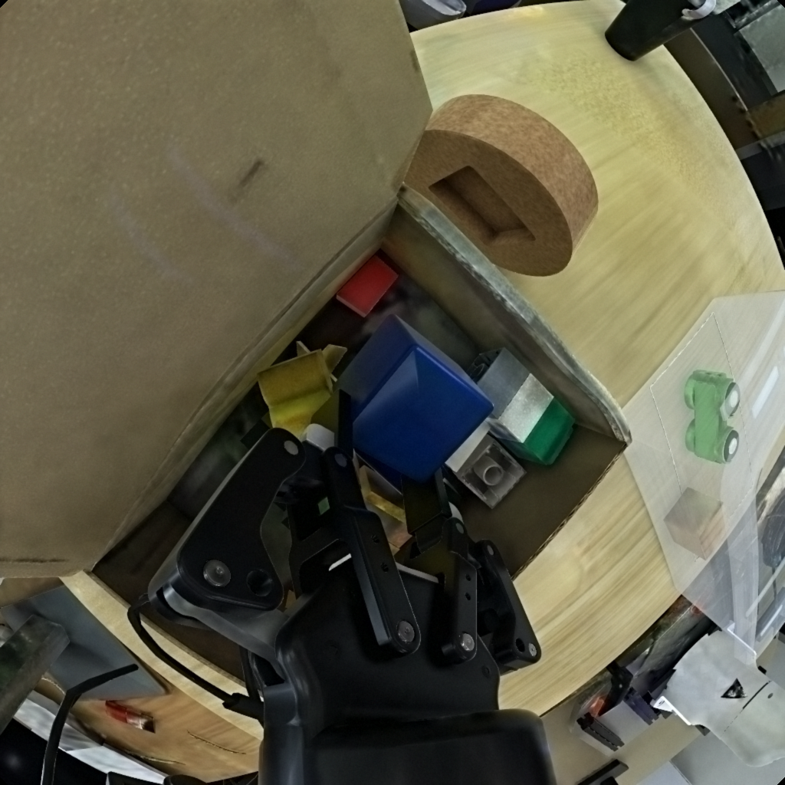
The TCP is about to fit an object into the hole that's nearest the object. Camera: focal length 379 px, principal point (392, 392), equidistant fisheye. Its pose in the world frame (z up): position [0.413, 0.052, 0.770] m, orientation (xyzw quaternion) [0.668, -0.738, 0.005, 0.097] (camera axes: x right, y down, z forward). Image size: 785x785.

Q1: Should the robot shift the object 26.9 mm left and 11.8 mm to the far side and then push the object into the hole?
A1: No. Swing the object's rear end 4° right and 13° to the near side, pivoting on its leading end. Then make that move, and push it straight in.

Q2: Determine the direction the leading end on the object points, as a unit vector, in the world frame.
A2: [0.70, -0.67, 0.23]

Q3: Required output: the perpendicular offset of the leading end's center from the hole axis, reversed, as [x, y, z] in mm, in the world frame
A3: [16.5, 18.4, -16.0]

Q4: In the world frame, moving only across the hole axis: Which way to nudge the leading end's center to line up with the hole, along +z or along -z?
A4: -z

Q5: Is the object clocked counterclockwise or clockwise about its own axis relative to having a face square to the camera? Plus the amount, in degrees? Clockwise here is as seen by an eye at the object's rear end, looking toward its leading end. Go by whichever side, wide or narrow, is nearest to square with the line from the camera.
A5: 28° clockwise

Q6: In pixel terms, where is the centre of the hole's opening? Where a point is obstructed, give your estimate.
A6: (479, 210)

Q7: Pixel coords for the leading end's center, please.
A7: (442, 356)

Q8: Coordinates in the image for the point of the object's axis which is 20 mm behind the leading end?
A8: (413, 389)

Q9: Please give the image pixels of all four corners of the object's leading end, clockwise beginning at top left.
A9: (390, 310), (460, 366), (497, 407), (415, 341)

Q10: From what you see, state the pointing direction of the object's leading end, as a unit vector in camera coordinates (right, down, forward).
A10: [0.63, -0.74, -0.23]

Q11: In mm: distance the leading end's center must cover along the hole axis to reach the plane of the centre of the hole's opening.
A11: 75.8 mm

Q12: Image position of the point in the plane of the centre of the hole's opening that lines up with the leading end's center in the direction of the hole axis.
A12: (529, 233)
